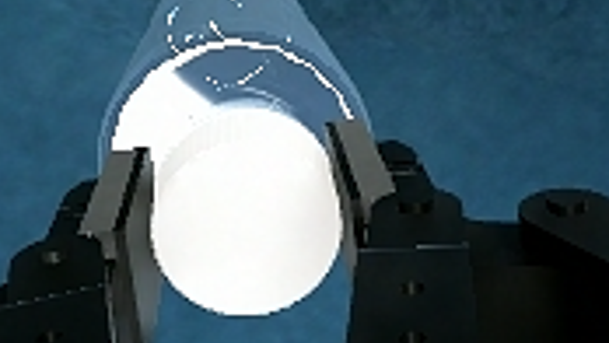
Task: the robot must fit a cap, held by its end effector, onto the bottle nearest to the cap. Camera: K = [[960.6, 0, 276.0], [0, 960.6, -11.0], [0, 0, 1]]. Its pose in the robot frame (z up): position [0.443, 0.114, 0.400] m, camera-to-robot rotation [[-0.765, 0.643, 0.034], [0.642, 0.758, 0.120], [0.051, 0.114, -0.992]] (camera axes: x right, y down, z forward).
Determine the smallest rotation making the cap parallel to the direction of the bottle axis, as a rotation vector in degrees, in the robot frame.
[6, -4, 0]
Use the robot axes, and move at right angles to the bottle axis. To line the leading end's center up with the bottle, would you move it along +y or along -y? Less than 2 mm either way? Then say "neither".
+y
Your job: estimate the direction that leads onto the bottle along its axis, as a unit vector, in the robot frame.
[0.00, 0.00, -1.00]
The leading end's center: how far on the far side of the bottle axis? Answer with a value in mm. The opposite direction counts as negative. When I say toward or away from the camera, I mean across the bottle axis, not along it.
-3.3
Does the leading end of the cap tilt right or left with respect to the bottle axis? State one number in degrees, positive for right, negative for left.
0
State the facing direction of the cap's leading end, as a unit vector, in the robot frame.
[-0.07, -0.10, -0.99]
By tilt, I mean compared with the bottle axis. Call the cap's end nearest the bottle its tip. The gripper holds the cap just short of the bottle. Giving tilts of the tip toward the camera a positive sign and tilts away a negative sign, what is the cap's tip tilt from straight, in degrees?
+7°
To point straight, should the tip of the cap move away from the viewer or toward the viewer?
away
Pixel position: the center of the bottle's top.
(244, 181)
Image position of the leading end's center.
(244, 192)
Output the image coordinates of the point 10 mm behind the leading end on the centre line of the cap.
(246, 219)
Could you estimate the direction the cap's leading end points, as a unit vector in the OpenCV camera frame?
[-0.06, -0.23, 0.97]
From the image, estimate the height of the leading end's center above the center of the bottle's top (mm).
16.3
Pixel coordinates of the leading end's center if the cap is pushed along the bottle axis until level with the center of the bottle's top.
(243, 165)
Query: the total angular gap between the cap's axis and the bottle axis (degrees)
7
